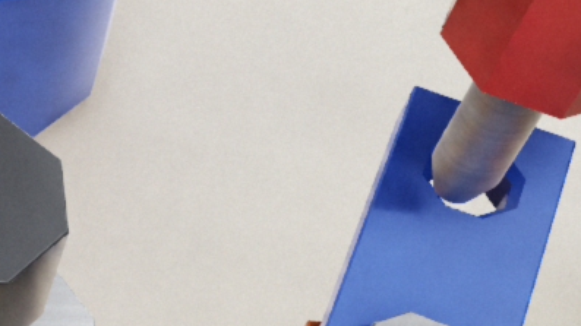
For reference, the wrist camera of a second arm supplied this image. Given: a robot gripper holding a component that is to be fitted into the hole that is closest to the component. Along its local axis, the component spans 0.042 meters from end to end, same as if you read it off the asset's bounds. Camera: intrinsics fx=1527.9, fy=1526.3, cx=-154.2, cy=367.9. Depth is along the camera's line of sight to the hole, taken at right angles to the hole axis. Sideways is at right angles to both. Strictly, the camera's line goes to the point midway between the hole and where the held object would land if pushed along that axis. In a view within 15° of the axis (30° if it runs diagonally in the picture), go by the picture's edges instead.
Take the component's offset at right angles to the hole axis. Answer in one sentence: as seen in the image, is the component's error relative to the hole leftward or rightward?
Its error is leftward.
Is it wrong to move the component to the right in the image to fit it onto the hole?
No
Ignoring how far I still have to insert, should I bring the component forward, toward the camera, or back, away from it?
I should bring it back.
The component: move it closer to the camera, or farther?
Farther
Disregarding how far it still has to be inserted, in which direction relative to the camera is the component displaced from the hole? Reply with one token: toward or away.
toward
